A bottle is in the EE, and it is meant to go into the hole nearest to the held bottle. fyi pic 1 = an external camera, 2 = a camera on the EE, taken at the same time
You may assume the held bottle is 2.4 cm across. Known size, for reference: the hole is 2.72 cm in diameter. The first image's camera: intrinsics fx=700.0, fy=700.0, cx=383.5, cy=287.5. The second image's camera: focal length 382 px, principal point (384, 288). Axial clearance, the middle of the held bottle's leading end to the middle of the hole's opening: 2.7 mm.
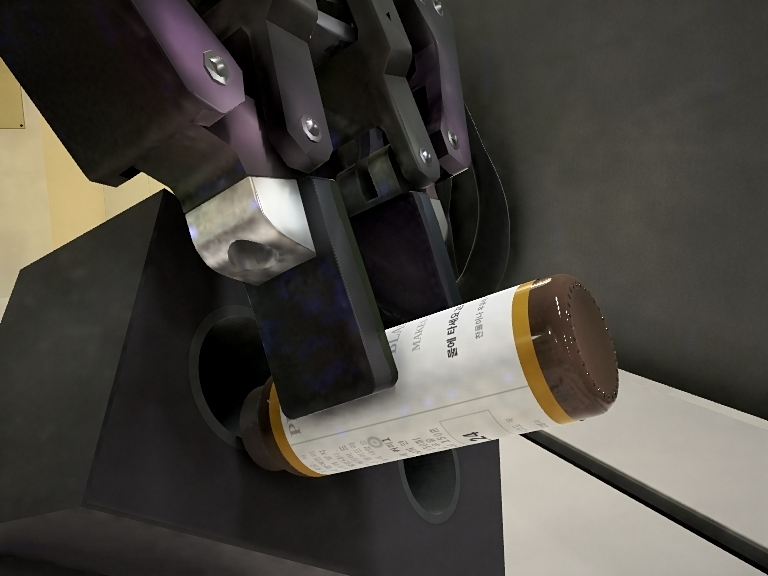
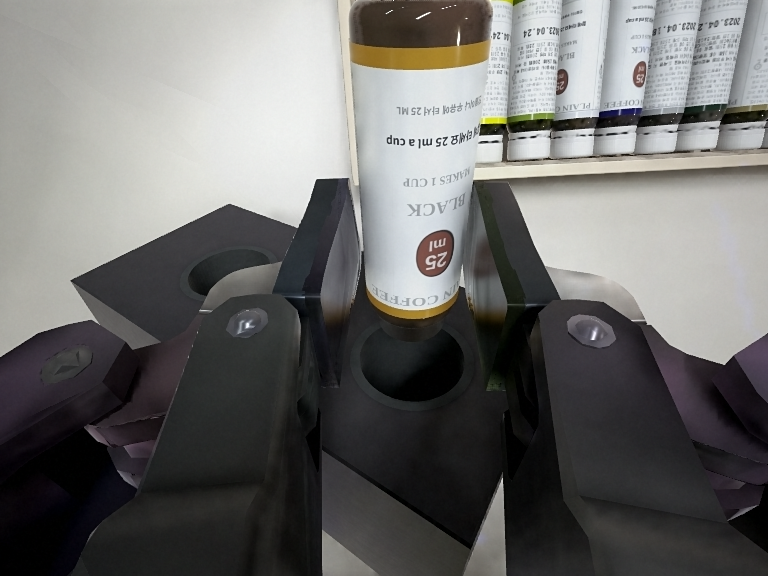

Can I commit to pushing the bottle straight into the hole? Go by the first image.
Not yet. Move the bottle 11.9 mm toward the top of the picture. Then push it straight in.

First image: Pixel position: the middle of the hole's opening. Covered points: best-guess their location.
(248, 376)

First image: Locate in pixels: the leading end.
(271, 427)

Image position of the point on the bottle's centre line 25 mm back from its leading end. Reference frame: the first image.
(363, 402)

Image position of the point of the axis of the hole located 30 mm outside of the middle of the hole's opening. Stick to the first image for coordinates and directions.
(356, 342)

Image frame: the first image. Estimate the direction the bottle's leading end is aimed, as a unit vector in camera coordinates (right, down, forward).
[-0.80, 0.30, 0.52]

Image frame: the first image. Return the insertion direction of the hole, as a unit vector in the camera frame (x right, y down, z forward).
[-0.80, 0.28, 0.53]

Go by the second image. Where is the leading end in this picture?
(411, 317)

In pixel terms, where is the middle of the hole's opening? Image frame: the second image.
(411, 356)

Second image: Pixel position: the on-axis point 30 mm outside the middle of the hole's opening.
(416, 262)

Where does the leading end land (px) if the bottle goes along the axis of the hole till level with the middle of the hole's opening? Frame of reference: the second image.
(410, 324)

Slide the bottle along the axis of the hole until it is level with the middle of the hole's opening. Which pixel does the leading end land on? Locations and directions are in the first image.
(262, 429)

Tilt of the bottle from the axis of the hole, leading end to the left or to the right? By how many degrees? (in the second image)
Right, 1°
